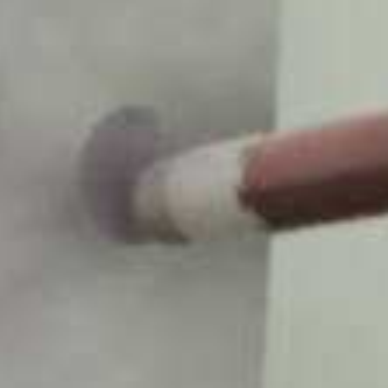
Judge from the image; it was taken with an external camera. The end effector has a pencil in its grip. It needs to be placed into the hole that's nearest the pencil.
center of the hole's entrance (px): (137,176)
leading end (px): (162,204)
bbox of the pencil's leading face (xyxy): [126, 161, 197, 247]
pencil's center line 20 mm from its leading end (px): (315,175)
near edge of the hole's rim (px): (78,178)
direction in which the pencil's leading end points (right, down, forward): [-0.61, 0.14, 0.78]
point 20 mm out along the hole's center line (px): (288,167)
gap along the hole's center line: 0.0051 m
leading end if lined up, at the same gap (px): (173,174)
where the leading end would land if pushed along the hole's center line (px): (126,205)
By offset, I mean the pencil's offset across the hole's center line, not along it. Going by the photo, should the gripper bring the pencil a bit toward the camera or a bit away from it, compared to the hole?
A bit away from the camera, 1.2 mm.
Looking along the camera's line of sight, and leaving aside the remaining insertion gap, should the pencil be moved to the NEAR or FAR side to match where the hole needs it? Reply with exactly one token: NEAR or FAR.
FAR
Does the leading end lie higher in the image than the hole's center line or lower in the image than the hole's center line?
lower
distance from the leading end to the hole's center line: 0.0026 m
